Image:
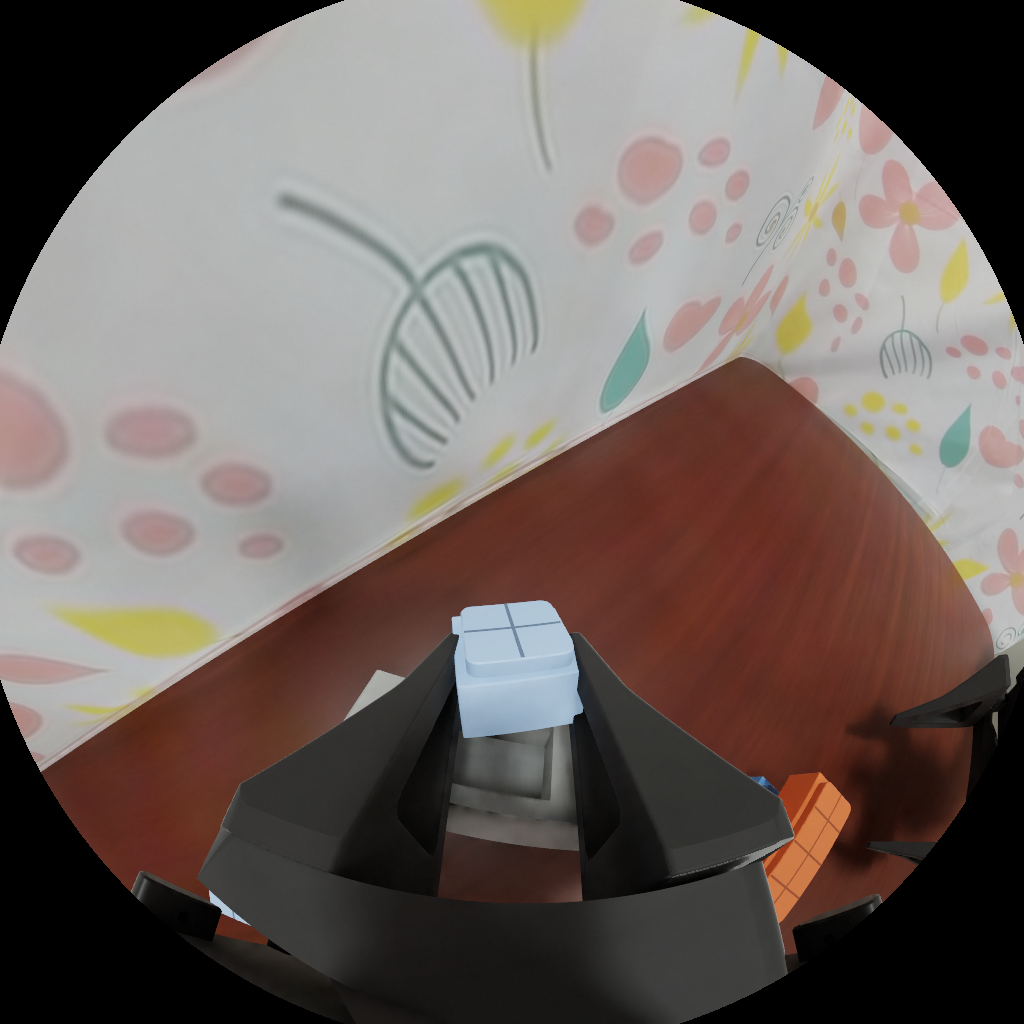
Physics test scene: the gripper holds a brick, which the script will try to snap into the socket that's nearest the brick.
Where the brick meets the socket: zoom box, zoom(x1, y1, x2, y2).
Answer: zoom(350, 630, 620, 900)
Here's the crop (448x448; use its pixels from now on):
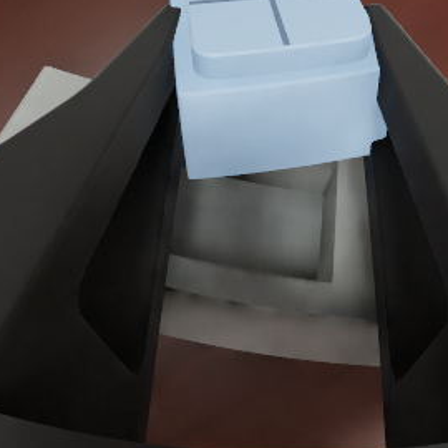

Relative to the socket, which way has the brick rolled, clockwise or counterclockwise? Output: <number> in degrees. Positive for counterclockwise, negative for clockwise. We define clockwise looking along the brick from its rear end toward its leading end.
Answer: 17

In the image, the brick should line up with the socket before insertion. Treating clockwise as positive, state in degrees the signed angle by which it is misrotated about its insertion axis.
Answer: -17°

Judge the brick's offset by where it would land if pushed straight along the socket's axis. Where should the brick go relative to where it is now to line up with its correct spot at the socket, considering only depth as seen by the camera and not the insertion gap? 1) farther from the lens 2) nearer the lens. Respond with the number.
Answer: 2

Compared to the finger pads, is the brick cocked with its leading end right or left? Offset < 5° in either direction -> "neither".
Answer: neither

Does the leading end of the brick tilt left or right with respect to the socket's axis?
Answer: right

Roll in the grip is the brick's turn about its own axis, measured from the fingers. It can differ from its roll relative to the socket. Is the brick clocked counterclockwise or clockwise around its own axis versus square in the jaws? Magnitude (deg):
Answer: 12° counterclockwise

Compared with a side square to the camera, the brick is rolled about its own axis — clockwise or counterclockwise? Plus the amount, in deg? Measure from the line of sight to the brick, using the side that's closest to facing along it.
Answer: 10° counterclockwise
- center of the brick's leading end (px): (271, 104)
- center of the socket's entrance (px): (251, 200)
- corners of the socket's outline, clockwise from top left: (184, 125), (338, 155), (332, 283), (144, 247)
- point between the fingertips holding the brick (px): (275, 29)
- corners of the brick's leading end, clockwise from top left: (176, 58), (334, 41), (384, 152), (188, 180)
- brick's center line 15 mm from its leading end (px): (270, 40)
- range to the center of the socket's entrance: 12.4 cm
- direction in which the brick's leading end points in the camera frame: [0.01, 0.96, 0.28]
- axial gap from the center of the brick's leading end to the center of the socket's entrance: 20.7 mm
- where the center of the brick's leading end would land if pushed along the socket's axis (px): (253, 174)
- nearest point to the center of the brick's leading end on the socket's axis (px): (269, 131)
